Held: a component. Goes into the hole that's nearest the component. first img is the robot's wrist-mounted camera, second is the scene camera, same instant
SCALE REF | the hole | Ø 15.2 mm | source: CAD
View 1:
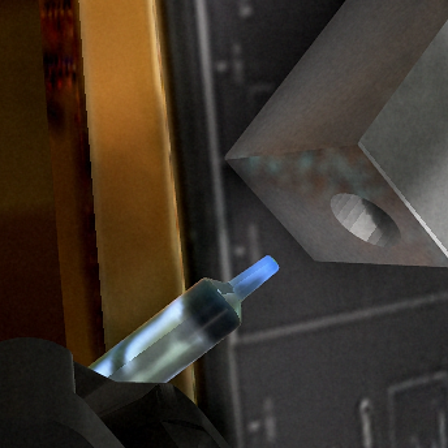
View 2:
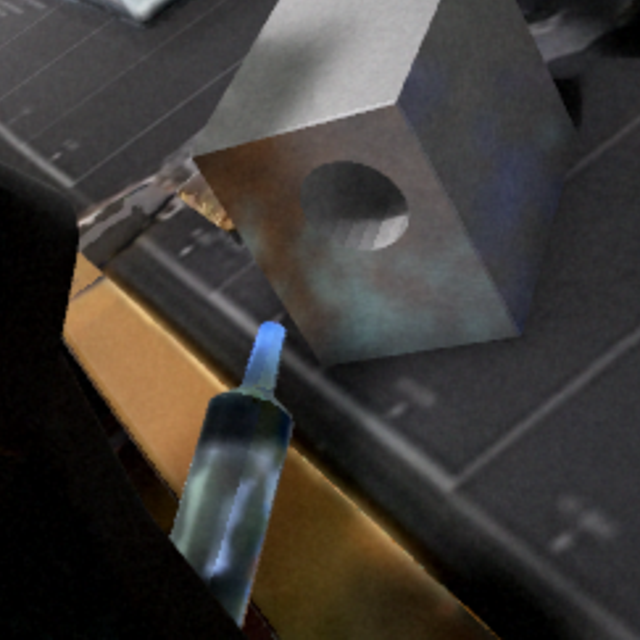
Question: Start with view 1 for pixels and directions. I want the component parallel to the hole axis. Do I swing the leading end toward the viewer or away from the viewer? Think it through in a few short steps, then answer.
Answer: If it were straight, the component would be seen about 68° from end-on
It's seen about 82° from end-on
Its rear end leans 82 - 68 = 14° away from the viewer, so its leading end points toward the viewer
Answer: Away

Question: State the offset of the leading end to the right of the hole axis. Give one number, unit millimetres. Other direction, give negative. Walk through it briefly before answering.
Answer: Leading end at (274, 261), hole at (365, 220)
Gap along the axis ≈ 17.8 mm
Pushed straight in, it lands at (325, 190)
Its miss has a component of 49.3 px to the left
Scale that way ≈ 5.27 px/mm
Offset = 49.3 / 5.27 = 9.4 mm
Answer: -9.4

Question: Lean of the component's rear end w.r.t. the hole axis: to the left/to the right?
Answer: Left
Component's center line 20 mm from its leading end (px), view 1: (189, 326)
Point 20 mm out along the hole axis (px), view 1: (308, 300)
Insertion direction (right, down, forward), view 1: [0.59, -0.77, 0.25]
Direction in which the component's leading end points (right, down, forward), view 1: [0.79, -0.61, -0.01]
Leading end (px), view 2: (274, 326)
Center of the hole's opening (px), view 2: (353, 206)
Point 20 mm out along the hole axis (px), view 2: (310, 305)
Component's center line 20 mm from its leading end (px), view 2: (236, 468)
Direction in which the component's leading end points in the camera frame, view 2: [0.26, -0.88, 0.41]
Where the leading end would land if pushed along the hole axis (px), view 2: (313, 240)

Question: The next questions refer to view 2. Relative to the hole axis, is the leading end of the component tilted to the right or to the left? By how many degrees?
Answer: 8 degrees left

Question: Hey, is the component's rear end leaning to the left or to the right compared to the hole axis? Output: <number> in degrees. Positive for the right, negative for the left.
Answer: 8

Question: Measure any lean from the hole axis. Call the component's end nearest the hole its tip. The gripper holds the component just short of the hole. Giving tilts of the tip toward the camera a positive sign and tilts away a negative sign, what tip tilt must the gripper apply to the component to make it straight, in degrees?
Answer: -19°
